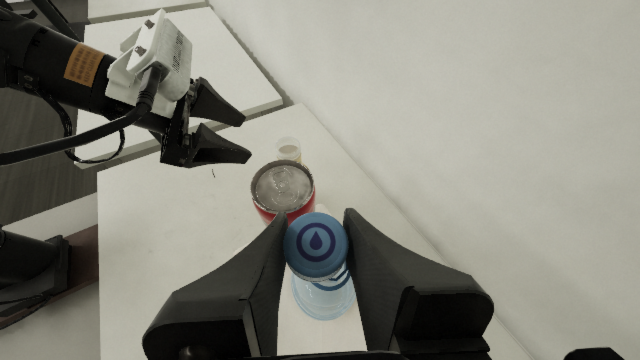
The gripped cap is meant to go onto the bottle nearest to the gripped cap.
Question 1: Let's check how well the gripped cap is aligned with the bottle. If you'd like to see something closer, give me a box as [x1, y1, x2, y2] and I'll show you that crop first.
[230, 190, 360, 320]
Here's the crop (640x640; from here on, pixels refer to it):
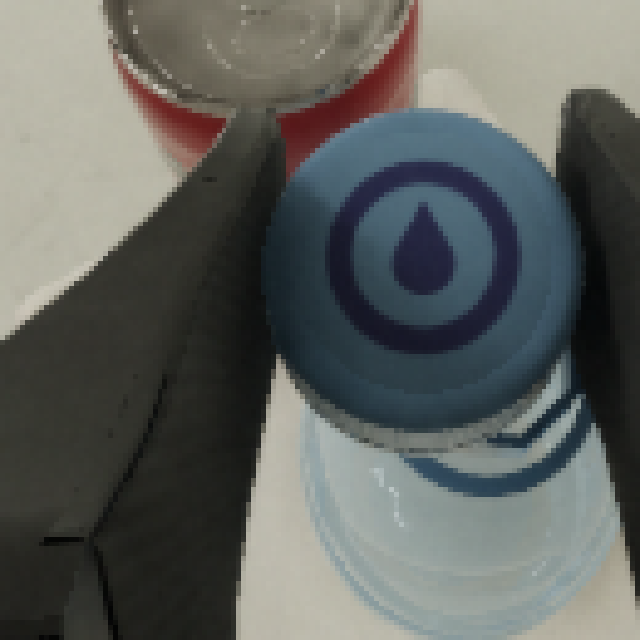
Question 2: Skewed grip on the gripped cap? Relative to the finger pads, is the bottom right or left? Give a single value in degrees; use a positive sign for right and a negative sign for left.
0
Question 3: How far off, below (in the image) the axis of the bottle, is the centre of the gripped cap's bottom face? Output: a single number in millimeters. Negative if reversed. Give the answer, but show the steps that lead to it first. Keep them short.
Bottom at [421, 290], bottle at [489, 345]
Gap along the axis ≈ 30.5 mm
Pushed straight on, it lands at [419, 356]
Its miss has a component of 12.1 px down in the image
Scale that way ≈ 8.06 px/mm
Offset = 12.1 / 8.06 = 1.5 mm
So: 1.5
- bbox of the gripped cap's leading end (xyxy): [271, 150, 571, 456]
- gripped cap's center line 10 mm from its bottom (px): [423, 262]
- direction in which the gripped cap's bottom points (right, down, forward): [-0.03, 0.55, 0.83]
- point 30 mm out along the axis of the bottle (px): [507, 278]
